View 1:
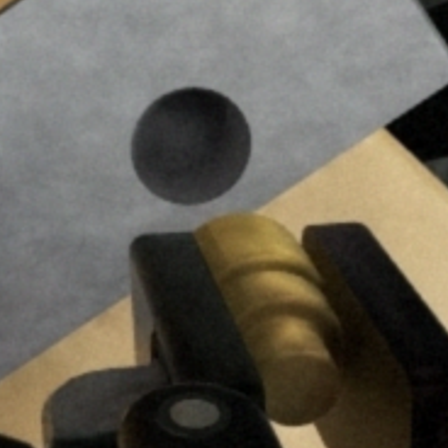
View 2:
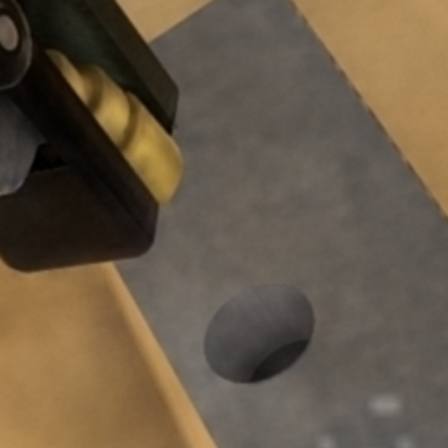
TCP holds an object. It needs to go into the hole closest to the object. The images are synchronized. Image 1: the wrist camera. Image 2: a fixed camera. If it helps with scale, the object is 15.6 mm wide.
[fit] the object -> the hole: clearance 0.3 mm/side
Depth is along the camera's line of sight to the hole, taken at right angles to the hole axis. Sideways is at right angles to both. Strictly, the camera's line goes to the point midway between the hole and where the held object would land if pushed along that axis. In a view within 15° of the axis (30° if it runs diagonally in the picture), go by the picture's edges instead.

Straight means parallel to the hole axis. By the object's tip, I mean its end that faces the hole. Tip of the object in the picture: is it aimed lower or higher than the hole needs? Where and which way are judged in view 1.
higher
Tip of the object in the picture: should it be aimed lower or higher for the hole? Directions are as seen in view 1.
lower
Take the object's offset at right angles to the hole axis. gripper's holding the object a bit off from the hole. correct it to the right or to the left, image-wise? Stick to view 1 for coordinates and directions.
to the right
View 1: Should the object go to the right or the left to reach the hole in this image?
The right
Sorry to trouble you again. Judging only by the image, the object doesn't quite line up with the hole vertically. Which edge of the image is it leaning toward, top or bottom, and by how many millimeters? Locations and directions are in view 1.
Bottom, 4.1 mm
